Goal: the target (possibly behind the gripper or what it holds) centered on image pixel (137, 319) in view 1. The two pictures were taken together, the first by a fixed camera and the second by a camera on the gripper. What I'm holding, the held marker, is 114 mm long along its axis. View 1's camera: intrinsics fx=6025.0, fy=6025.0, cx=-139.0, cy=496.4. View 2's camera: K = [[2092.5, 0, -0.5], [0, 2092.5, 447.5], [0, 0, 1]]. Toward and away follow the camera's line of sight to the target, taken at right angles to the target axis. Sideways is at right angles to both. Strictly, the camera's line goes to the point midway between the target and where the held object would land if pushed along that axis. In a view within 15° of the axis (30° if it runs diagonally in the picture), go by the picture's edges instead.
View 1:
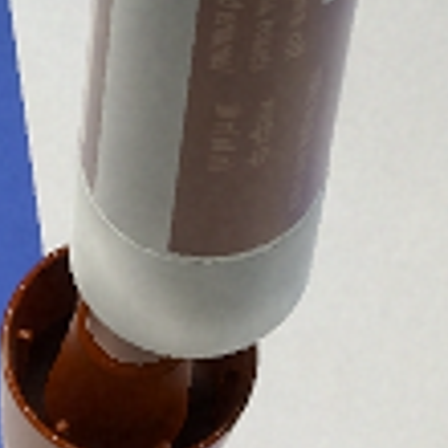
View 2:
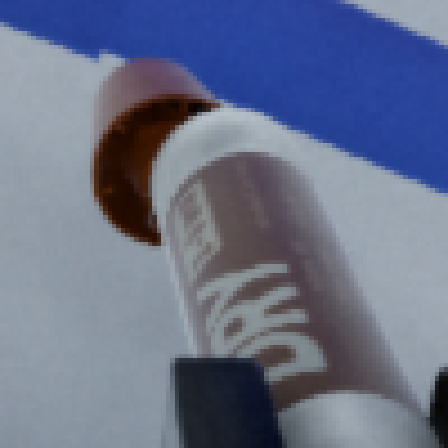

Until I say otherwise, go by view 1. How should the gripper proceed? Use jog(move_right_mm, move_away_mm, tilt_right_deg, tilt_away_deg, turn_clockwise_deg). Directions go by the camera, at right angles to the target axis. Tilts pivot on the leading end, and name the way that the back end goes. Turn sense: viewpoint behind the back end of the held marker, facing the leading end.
jog(-2.3, -5.0, 3, 0, 0)
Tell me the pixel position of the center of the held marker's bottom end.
(190, 248)
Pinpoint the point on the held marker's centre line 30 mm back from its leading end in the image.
(215, 61)
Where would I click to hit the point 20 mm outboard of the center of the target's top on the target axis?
(168, 204)
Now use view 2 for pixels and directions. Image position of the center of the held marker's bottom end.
(227, 181)
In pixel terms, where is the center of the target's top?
(177, 187)
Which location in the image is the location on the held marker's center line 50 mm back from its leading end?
(286, 345)
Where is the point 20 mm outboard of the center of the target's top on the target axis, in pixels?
(202, 251)
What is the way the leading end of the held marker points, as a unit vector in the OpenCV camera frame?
[-0.01, -0.42, 0.91]
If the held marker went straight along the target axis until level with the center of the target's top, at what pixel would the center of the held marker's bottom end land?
(222, 171)
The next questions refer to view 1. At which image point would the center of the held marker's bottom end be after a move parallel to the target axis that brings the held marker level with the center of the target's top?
(185, 268)
